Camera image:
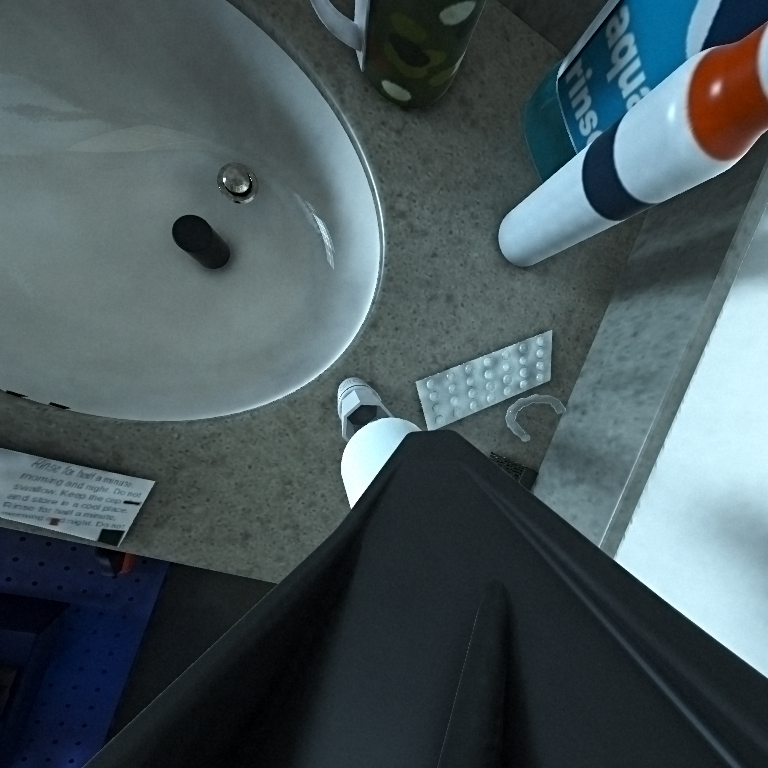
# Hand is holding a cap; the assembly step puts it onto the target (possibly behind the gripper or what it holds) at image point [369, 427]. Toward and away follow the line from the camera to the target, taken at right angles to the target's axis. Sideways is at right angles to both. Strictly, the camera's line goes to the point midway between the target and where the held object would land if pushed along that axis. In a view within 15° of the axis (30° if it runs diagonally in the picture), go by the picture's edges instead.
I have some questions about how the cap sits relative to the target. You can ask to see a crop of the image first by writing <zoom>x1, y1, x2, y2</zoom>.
<zoom>320, 370, 480, 530</zoom>
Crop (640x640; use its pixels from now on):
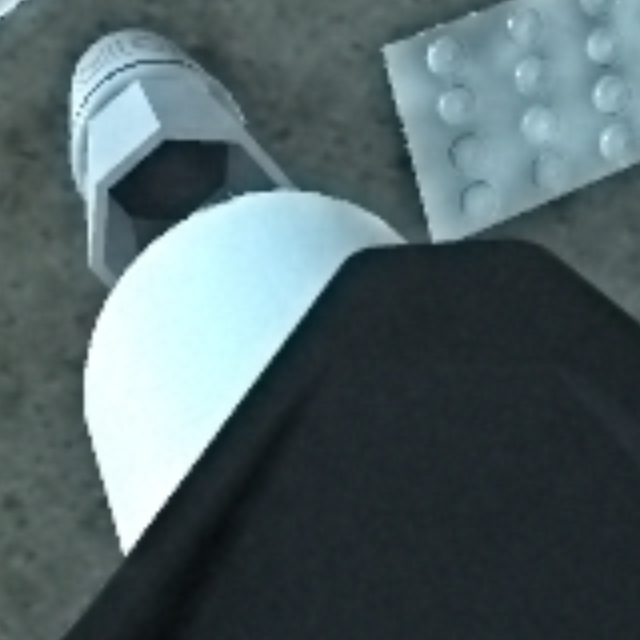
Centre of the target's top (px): [196, 229]
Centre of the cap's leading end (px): [258, 348]
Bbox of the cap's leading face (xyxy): [83, 185, 416, 502]
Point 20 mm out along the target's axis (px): [221, 285]
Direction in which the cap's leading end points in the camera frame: [-0.32, -0.25, 0.92]
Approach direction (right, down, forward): [-0.18, -0.10, 0.98]
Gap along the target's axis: 30.2 mm
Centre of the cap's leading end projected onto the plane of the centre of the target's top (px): [210, 247]
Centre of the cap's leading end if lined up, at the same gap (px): [239, 324]
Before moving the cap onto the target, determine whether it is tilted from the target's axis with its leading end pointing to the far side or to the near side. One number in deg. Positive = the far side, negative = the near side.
-12
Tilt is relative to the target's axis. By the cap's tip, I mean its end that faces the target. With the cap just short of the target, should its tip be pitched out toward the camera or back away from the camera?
Back away from the camera
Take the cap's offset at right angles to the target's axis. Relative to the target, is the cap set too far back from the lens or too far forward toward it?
Too far back from the lens, 2.7 mm.
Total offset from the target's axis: 2.7 mm
